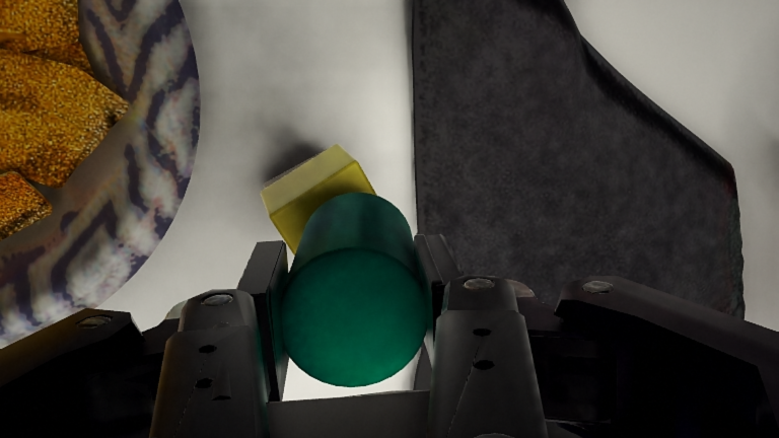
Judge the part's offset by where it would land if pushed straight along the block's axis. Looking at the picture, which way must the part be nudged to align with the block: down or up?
Up

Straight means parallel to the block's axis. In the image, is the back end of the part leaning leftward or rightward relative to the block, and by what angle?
Leftward, 14°

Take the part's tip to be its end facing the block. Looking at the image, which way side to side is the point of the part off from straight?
Right

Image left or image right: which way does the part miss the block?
Image right

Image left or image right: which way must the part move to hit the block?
Image left
